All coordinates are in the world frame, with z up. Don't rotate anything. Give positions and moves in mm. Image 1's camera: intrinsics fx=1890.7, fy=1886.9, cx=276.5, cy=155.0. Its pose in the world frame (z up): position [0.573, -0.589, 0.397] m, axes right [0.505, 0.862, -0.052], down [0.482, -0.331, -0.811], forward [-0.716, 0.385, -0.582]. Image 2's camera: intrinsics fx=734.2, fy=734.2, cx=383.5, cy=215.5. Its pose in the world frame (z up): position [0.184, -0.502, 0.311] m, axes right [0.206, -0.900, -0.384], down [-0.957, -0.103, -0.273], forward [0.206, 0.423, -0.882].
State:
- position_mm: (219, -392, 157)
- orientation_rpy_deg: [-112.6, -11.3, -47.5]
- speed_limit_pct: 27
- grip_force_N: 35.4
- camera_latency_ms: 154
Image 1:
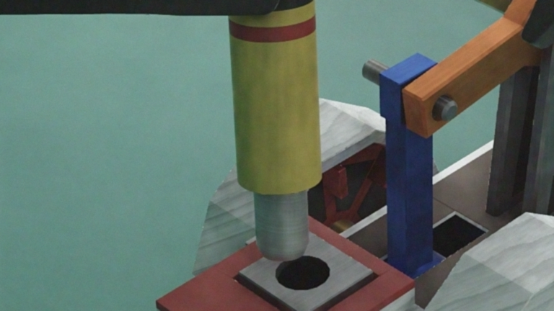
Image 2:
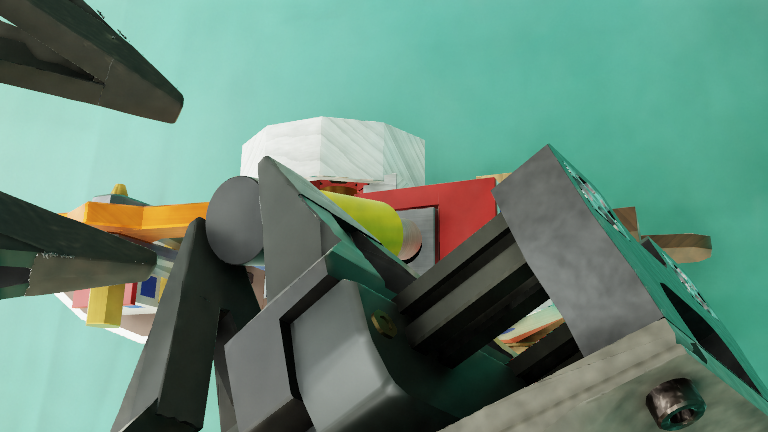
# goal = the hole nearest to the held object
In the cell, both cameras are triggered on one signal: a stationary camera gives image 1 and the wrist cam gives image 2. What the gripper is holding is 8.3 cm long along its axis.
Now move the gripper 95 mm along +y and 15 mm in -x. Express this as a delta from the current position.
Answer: (-15, 95, 0)

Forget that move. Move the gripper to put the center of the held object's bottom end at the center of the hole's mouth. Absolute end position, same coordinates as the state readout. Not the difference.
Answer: (219, -386, 147)
